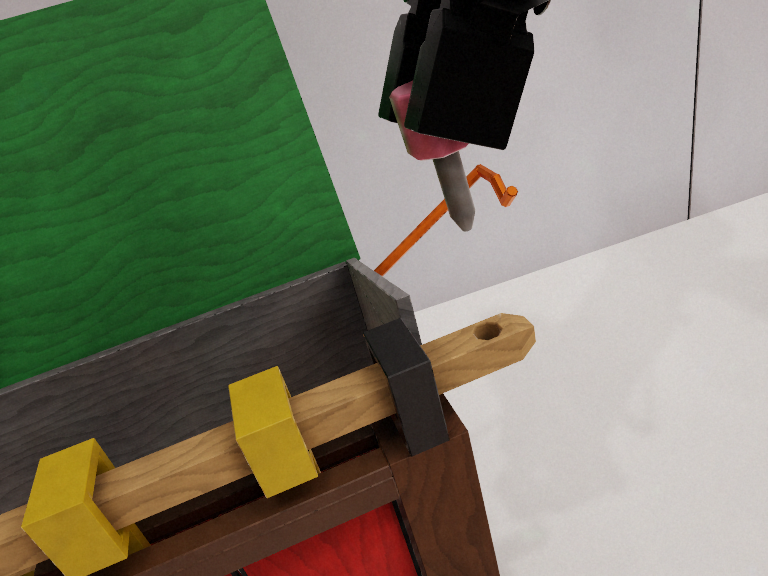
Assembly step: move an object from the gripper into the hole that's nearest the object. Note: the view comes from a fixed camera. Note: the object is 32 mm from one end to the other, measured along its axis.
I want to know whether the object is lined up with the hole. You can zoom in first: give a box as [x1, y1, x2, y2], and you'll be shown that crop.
[280, 120, 620, 460]
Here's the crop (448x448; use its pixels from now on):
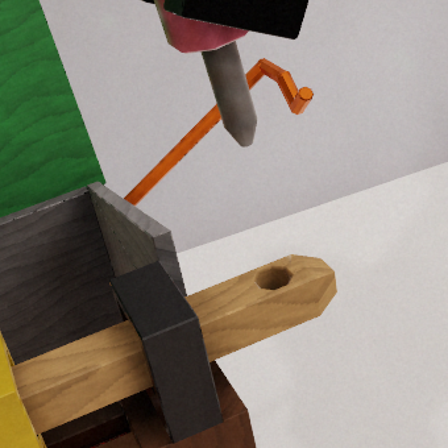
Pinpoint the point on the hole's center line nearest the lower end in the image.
x=249, y=145
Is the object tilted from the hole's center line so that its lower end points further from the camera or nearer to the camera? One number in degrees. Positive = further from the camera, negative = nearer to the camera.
0
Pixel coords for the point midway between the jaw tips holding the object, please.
x=204, y=26
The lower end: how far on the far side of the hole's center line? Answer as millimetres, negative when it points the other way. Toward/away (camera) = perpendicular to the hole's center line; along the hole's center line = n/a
0.5
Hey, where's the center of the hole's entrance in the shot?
x=272, y=277
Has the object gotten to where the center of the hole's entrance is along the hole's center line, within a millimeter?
No
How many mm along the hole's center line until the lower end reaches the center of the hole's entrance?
26.9 mm
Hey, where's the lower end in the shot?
x=247, y=144
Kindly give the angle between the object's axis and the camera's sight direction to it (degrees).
63
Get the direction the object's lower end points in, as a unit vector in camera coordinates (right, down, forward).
[0.32, 0.81, 0.49]
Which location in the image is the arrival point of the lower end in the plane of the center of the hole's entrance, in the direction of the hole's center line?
x=270, y=276
